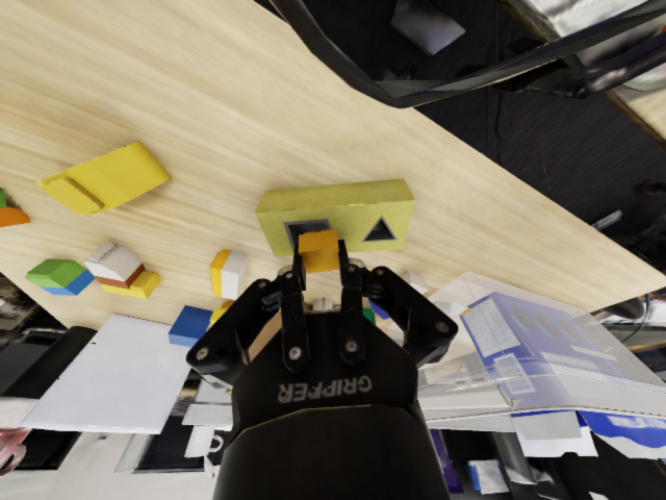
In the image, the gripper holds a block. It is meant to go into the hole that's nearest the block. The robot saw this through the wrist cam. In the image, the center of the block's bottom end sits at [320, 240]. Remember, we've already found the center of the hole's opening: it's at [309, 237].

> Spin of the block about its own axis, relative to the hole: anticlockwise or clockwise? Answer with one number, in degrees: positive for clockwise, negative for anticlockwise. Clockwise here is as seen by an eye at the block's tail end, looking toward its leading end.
-1

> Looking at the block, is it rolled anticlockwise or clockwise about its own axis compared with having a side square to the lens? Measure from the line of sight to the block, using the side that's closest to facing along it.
anticlockwise

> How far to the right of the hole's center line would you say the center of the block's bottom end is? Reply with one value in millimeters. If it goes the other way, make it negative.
10

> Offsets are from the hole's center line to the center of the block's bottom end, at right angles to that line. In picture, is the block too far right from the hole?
Yes

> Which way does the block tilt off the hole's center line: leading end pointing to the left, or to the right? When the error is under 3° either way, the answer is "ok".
left

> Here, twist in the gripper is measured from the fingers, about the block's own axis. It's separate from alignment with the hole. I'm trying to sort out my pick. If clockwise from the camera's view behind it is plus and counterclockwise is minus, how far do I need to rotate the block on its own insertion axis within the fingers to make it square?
4°

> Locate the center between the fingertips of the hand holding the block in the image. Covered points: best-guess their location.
[320, 249]

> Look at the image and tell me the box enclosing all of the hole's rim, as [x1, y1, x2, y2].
[287, 222, 329, 251]

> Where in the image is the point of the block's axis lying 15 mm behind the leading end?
[321, 253]

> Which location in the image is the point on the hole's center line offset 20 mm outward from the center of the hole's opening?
[307, 253]

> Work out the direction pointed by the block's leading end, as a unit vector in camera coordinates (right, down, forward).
[-0.09, -0.78, 0.62]

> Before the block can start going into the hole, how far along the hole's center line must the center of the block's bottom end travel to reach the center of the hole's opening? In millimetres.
3 mm

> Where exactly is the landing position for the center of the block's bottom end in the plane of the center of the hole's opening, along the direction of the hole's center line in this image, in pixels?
[320, 238]

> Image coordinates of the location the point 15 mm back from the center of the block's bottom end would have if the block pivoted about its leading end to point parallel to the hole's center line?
[319, 252]
